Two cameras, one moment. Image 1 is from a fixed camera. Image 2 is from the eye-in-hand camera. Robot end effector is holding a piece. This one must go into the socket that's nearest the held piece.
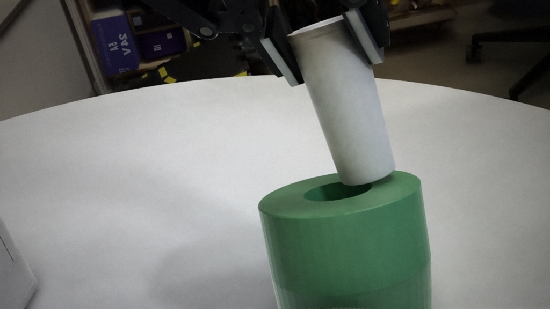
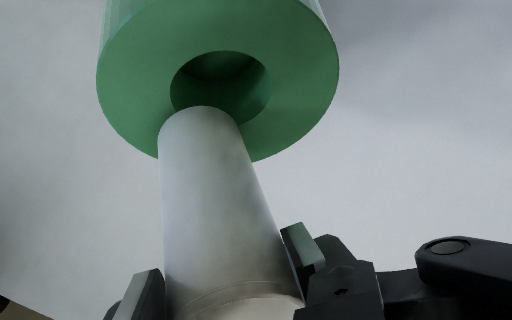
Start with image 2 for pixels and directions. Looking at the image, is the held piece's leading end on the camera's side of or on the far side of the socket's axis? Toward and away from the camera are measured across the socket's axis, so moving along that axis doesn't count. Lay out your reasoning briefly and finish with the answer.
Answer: Image 2: leading end at (198, 138), socket at (221, 92)
Image 1: leading end at (368, 173), socket at (337, 190)
Let g be the gap along the axis, d the offset away from image 2's camera, and s the offset to the right in image 2
s ≈ -9.6 mm
In image 2 it looks 14.8 mm out along the axis: 0.67 g + 0.74 d + 0.03 s = 14.8
In image 1 it looks 5.9 mm out along the axis: 0.97 g + 0.22 d + 0.11 s = 5.9
Solving: g = 3.2 mm, d = 17.5 mm
Answer: Far side
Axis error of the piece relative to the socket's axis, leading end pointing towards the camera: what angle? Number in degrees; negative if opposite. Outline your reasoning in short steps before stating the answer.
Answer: If it were straight, the piece would be seen about 47° from end-on
It's seen about 39° from end-on
Its back end leans 47 - 39 = 8° towards the camera, so its leading end points away from the camera
Answer: -8
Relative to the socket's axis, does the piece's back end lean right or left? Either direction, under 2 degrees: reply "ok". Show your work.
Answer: Leading end at (198, 138)
50 mm back along its center line: (222, 248)
If it were straight, that would be at (210, 265)
The difference has a component of 14.5 px right
At about 3.56 px/mm, that's 14.5 / 3.56 = 4.1 mm
Its back end leans asin(4.1 / 50) = 5° that way, so its leading end points left
Answer: Right
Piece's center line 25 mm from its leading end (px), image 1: (354, 127)
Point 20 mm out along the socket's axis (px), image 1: (331, 150)
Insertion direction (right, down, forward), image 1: [0.18, 0.97, 0.17]
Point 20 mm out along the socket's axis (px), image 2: (228, 136)
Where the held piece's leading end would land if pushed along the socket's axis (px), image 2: (198, 132)
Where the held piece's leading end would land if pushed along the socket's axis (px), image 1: (369, 180)
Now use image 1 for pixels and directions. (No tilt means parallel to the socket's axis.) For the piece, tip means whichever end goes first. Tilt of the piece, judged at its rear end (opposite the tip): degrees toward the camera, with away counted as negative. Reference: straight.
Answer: 5°
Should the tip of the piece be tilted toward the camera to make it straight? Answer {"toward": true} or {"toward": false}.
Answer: {"toward": true}
